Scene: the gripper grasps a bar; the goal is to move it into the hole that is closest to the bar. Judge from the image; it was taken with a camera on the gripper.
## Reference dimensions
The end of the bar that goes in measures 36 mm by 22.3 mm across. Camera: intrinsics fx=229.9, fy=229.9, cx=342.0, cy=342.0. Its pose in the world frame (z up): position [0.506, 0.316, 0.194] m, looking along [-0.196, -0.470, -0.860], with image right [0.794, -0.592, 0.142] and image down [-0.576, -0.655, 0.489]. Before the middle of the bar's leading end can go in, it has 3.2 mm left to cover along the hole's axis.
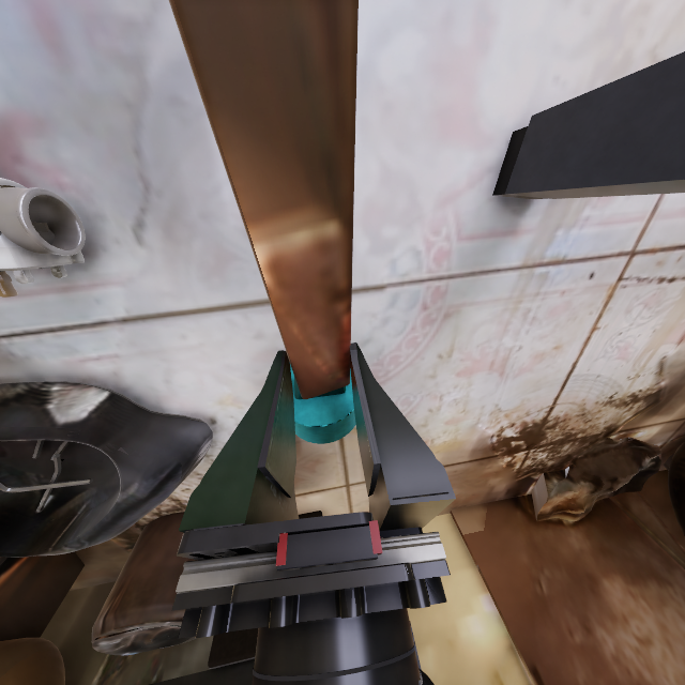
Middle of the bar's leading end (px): [322, 379]
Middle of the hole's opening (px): [319, 382]
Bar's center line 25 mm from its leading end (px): [319, 359]
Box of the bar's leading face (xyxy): [295, 360, 351, 400]
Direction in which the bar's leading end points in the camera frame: [0.01, 0.63, 0.78]
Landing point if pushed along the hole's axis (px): [323, 381]

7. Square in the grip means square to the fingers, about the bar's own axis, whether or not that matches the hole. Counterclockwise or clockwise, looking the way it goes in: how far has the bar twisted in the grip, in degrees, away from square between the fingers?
counterclockwise, 15 degrees

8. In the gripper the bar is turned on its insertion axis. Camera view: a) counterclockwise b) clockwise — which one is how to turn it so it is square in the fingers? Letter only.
b

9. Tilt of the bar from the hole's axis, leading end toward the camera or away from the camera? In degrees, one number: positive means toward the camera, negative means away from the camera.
-1

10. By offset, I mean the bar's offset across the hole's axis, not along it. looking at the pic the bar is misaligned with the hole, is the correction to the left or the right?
to the left

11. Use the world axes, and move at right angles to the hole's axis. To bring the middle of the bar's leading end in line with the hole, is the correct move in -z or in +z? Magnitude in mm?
+z, 0.3 mm

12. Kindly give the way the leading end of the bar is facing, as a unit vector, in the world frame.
[-0.51, -0.79, -0.36]

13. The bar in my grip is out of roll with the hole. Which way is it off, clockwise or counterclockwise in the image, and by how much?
Counterclockwise, by 12°.

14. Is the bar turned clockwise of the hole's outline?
No.

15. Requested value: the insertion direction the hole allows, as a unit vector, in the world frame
[-0.51, -0.79, -0.33]

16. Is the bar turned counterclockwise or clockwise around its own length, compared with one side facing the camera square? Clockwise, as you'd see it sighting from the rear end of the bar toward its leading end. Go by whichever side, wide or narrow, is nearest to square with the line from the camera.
Counterclockwise
